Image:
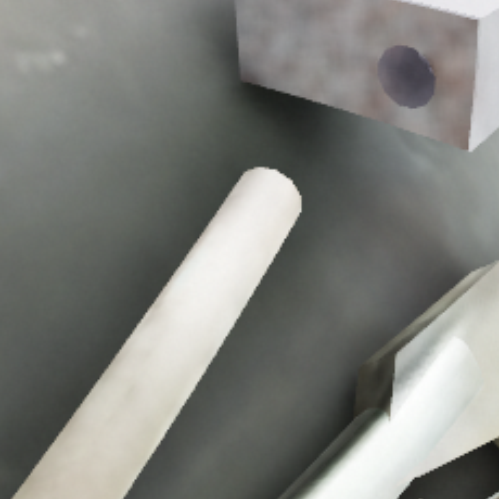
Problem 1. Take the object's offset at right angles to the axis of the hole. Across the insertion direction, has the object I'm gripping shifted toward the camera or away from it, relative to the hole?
It has shifted away from the camera.
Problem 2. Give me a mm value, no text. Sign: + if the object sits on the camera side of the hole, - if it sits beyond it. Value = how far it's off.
-8
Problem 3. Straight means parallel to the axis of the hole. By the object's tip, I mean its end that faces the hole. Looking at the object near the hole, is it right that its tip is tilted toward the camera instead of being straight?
No
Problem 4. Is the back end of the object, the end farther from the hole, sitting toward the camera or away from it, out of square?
Toward the camera
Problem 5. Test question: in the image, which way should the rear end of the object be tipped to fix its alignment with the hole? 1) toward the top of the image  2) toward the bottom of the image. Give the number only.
1
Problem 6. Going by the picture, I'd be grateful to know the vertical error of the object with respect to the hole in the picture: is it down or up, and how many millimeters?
Down, 3 mm
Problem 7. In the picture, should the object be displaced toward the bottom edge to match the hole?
No
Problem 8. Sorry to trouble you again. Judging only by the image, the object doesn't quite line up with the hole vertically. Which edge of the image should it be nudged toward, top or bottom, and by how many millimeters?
Top, 3 mm
